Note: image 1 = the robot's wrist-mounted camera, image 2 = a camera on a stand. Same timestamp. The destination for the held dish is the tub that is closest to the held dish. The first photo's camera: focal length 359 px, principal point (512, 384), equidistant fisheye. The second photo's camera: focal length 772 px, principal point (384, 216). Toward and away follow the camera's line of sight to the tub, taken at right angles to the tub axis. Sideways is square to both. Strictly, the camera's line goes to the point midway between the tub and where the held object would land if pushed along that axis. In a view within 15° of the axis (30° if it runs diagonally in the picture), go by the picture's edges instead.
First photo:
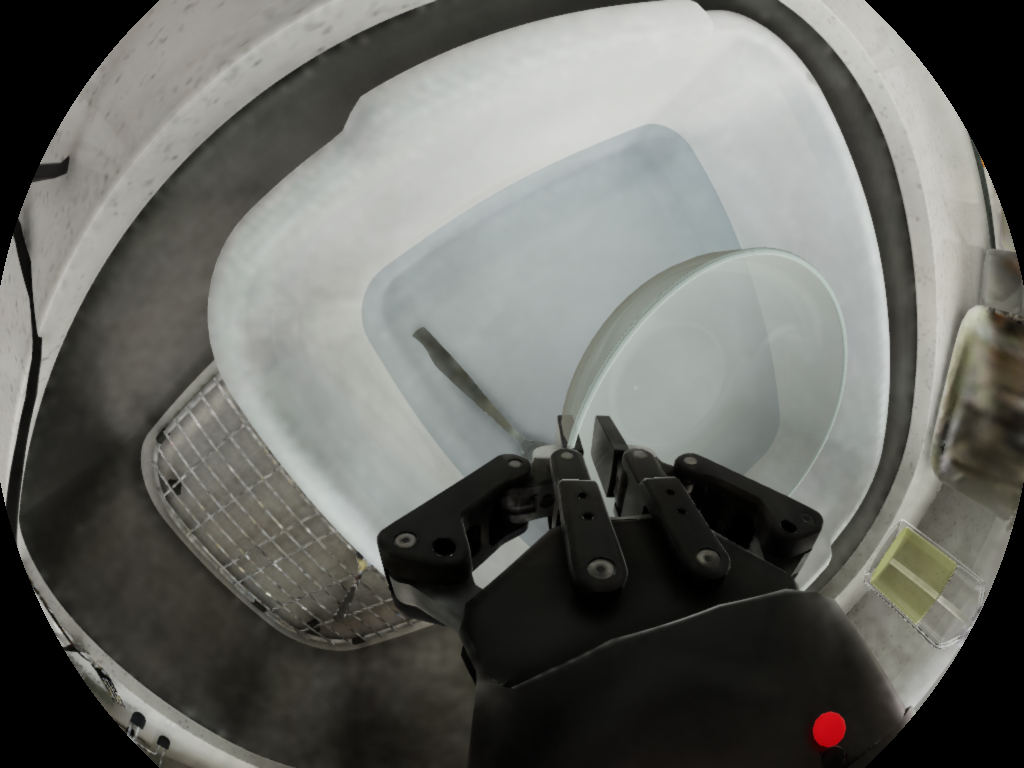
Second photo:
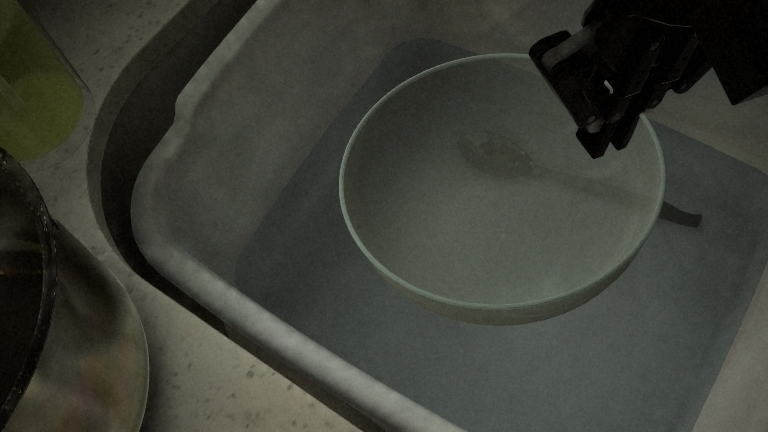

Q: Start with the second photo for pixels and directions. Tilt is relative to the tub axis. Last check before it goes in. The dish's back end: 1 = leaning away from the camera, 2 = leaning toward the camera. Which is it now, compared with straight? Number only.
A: 1
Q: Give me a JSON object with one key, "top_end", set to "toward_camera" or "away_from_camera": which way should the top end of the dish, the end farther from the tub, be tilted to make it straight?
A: {"top_end": "toward_camera"}
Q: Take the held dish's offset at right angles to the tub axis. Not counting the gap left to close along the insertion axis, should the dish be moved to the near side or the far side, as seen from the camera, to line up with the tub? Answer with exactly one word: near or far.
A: far
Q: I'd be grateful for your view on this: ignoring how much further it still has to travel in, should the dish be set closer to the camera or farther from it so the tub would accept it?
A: farther
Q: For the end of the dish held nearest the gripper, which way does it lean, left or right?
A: left
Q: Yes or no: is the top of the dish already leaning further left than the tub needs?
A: yes
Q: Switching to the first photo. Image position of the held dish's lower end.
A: (674, 387)
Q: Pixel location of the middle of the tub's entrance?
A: (644, 391)
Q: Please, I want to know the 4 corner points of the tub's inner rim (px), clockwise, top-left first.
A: (324, 307), (681, 104), (795, 437), (578, 603)
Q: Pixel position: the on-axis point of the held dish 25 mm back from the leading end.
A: (696, 405)
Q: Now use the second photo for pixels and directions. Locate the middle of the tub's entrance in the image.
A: (501, 231)
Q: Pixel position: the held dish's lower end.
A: (500, 231)
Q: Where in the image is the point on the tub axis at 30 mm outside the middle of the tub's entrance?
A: (502, 210)
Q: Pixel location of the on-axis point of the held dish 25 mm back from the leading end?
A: (499, 208)
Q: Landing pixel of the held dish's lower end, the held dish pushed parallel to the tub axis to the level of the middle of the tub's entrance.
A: (499, 248)
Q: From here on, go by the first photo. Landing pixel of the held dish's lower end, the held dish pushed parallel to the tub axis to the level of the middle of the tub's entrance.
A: (654, 376)
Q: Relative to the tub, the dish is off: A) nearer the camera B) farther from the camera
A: B
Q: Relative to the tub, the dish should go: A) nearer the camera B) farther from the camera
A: A
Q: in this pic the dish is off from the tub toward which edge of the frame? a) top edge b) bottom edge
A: a
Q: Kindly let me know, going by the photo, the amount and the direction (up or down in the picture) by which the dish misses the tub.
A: Up, 12.5 mm
